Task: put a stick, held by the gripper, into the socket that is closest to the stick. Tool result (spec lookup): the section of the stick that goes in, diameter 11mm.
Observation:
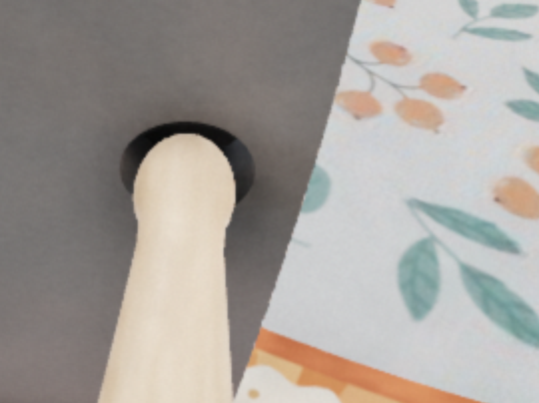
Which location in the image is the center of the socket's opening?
(187, 173)

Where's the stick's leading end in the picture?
(188, 143)

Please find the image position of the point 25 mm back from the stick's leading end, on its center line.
(172, 339)

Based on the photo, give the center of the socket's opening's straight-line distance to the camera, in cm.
8.9 cm

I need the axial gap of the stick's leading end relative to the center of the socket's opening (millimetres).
0.9 mm

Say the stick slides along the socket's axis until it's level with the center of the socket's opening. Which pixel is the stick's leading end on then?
(188, 138)

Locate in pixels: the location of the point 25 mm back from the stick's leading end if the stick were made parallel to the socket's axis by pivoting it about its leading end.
(176, 323)

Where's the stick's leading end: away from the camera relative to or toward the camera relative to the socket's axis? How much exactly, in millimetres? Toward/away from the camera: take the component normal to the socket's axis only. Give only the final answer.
toward, 5.7 mm

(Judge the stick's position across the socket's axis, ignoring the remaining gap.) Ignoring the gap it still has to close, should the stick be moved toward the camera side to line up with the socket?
No

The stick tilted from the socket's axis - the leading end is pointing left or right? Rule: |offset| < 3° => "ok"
ok

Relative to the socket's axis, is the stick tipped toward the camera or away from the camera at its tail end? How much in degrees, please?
away, 7.5°

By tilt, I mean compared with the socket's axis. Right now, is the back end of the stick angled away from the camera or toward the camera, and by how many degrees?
Away from the camera, 7.5 degrees
